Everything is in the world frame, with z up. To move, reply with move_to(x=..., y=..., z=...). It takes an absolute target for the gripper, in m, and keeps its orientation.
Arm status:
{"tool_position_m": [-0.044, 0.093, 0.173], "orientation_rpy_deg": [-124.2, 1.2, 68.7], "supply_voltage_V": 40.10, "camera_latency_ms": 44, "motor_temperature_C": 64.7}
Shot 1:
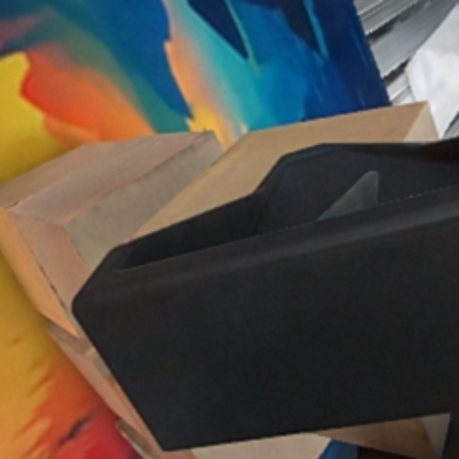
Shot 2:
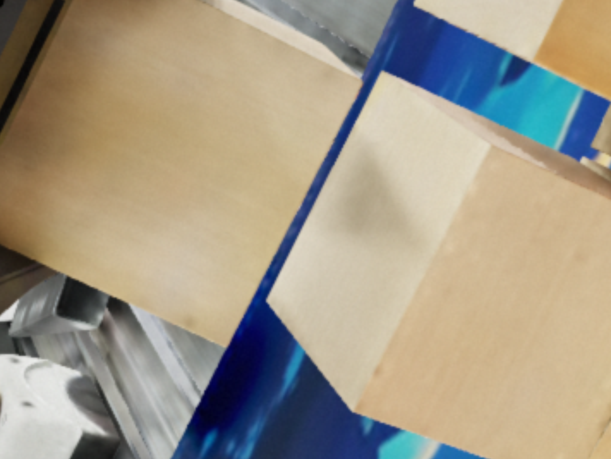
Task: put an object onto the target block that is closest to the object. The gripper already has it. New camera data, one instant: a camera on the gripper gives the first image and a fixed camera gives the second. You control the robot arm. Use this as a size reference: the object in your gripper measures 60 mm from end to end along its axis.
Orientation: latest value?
[-124.2, 1.2, 68.7]
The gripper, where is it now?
[-0.044, 0.093, 0.173]
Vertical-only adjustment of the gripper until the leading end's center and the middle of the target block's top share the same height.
move_to(x=-0.044, y=0.093, z=0.151)
